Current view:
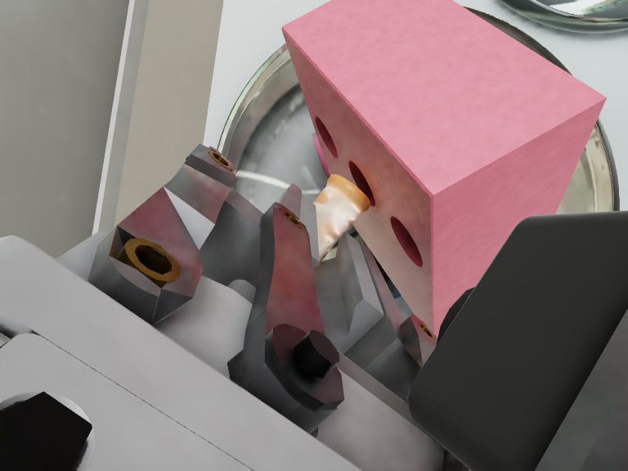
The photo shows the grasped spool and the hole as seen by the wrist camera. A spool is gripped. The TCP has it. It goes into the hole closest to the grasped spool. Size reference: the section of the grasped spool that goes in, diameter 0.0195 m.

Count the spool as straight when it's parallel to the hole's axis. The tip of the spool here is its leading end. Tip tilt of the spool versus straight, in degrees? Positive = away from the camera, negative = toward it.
+4°

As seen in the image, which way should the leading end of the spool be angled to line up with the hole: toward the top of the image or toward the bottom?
bottom

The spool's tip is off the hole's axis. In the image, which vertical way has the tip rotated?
Up

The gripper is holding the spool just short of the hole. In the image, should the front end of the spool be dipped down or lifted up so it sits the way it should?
down
